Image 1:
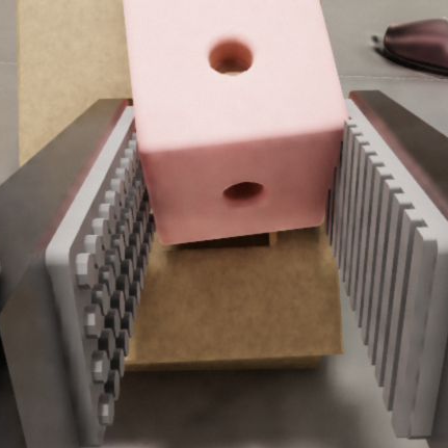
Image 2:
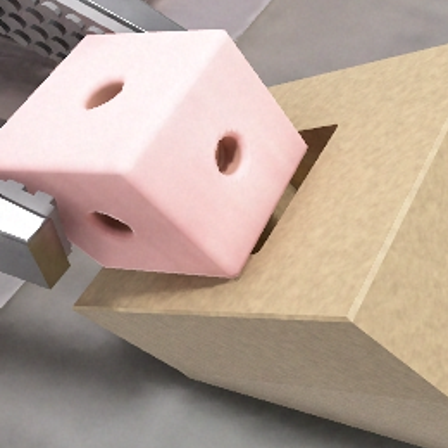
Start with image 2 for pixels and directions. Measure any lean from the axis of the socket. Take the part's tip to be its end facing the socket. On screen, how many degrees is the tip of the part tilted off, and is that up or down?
6°, down
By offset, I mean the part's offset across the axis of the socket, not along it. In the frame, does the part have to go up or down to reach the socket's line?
It has to go up in the frame.
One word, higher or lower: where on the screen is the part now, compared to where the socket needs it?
lower
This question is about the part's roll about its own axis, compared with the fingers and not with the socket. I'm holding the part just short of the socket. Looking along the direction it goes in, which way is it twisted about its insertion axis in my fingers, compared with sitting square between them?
Counterclockwise
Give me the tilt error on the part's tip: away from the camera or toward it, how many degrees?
Away from the camera, 15°
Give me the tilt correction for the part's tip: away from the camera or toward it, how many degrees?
Toward the camera, 15°
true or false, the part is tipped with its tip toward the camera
false
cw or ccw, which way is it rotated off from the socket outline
ccw
